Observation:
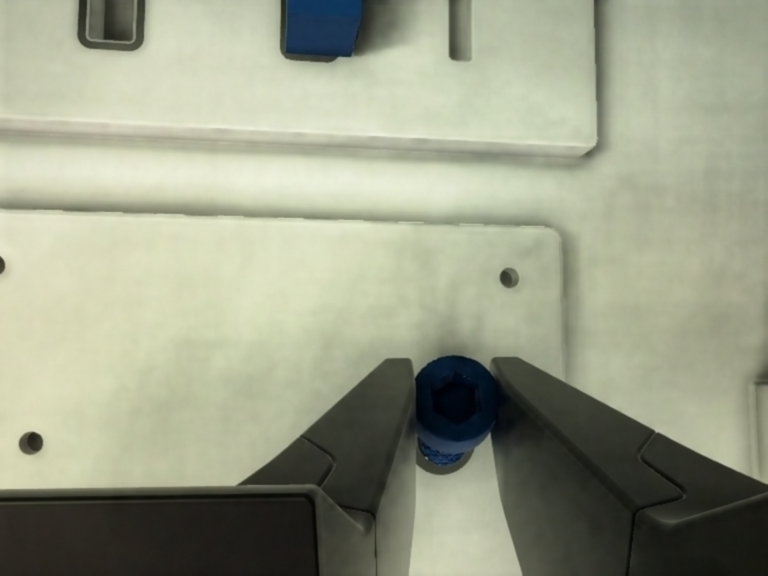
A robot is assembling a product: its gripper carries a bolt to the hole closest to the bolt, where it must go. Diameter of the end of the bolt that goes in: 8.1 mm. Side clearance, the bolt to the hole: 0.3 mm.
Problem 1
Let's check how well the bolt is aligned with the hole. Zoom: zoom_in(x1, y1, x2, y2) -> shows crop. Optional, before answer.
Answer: zoom_in(380, 390, 550, 560)
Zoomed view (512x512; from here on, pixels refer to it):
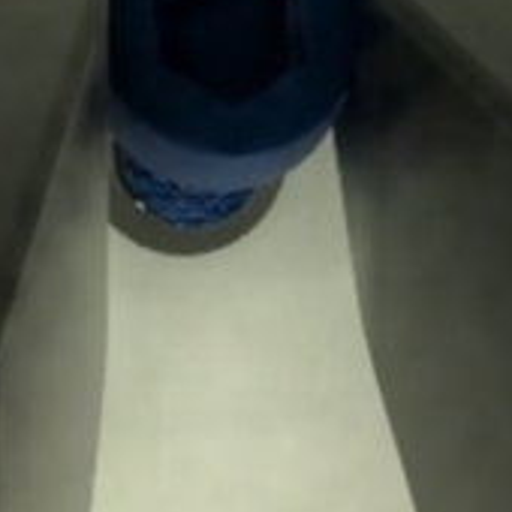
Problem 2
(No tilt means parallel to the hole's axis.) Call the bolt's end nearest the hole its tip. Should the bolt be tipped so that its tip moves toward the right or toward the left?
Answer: Its tip should move toward the left.
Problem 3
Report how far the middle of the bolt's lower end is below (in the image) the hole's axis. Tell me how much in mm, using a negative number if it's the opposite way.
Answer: +0.2
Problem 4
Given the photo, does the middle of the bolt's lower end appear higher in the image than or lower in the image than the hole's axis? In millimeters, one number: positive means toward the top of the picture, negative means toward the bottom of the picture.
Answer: -0.2
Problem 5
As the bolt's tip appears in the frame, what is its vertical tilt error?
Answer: Tip tilted down
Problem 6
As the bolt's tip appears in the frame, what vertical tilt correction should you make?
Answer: Tip tilted up
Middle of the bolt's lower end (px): [190, 157]
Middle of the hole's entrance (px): [185, 147]
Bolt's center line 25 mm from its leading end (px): [222, 40]
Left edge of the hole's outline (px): [111, 148]
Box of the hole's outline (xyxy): [112, 71, 257, 223]
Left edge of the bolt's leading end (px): [119, 160]
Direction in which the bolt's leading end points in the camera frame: [0.01, 0.41, 0.91]
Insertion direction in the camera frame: [-0.15, 0.10, 0.98]
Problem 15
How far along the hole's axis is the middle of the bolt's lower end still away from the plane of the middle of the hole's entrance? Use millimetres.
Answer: Hard to tell when looking along the axis: about 0 to 13 mm. A side view would settle it.
